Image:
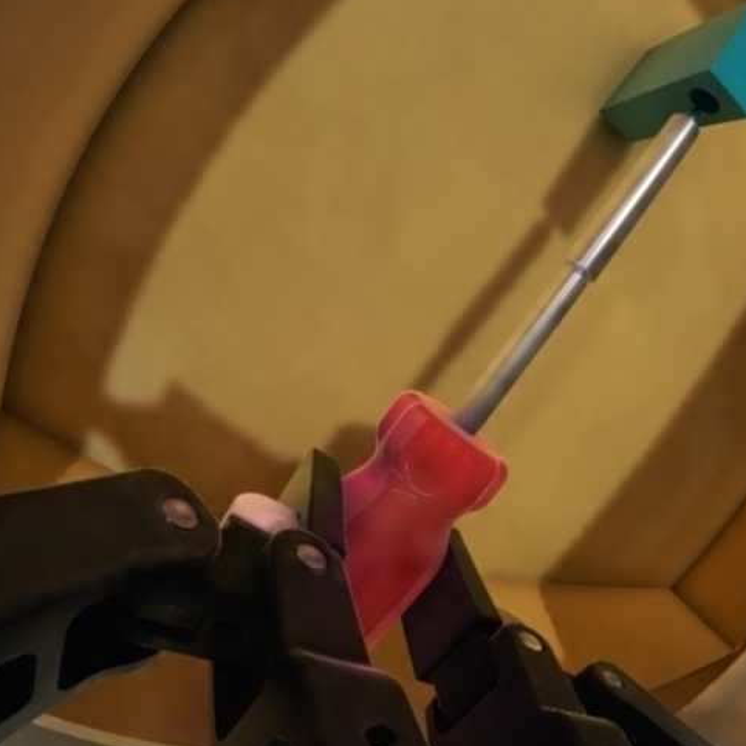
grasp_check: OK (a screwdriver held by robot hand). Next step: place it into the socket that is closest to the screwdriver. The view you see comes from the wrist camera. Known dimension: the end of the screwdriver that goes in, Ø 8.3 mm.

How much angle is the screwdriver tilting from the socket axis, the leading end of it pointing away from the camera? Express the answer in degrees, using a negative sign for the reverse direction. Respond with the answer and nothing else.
7
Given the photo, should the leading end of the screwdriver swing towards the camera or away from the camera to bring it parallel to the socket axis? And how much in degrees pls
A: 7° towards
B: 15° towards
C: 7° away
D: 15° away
A
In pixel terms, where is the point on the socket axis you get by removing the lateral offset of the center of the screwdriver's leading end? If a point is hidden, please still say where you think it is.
(698, 109)
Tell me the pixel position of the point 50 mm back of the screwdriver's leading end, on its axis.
(592, 252)
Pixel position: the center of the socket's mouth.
(704, 101)
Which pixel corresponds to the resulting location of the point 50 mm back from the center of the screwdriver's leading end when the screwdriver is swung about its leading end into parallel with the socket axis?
(591, 260)
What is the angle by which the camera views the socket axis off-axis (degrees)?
55°
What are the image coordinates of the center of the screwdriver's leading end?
(697, 109)
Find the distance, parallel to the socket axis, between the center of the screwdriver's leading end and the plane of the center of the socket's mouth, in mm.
3.4 mm
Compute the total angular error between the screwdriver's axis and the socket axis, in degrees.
7°
